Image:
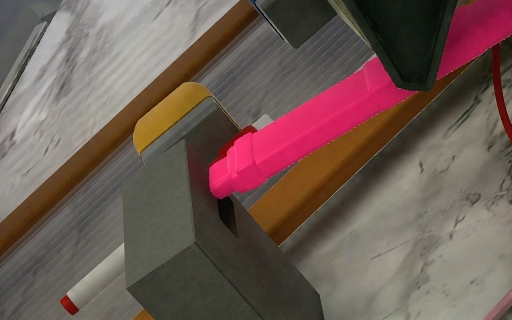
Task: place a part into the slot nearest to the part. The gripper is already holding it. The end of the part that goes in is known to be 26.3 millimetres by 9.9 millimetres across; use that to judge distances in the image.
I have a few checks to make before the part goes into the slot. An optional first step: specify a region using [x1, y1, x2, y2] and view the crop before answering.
[140, 0, 440, 300]
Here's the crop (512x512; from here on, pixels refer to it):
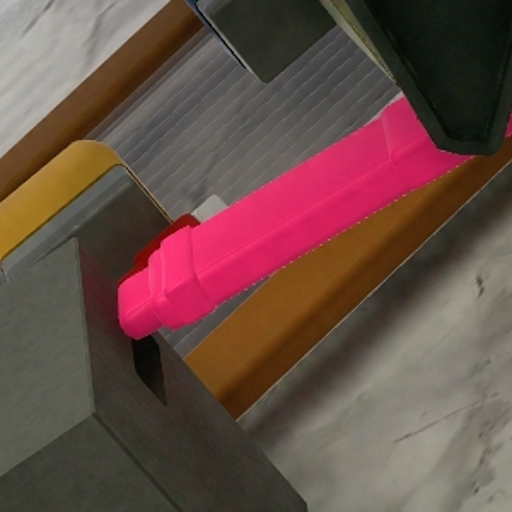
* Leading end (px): [122, 315]
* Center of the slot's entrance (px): [147, 358]
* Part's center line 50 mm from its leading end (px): [332, 191]
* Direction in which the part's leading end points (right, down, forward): [-0.84, 0.50, 0.19]
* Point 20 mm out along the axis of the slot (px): [226, 304]
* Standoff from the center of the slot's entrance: 1.1 mm
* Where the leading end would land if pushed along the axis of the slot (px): [118, 318]
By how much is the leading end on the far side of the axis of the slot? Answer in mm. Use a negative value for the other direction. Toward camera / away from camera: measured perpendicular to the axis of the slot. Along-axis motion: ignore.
-1.2
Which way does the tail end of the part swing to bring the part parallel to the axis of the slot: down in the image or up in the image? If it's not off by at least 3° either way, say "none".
Up
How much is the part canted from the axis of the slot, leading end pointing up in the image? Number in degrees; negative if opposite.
4
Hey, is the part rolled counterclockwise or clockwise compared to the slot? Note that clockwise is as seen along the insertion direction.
Clockwise
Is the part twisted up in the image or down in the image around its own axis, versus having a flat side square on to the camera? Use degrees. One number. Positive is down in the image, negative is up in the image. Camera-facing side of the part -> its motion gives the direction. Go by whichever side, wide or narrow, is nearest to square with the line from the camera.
21
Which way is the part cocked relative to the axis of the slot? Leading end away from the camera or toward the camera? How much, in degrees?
Toward, 1°
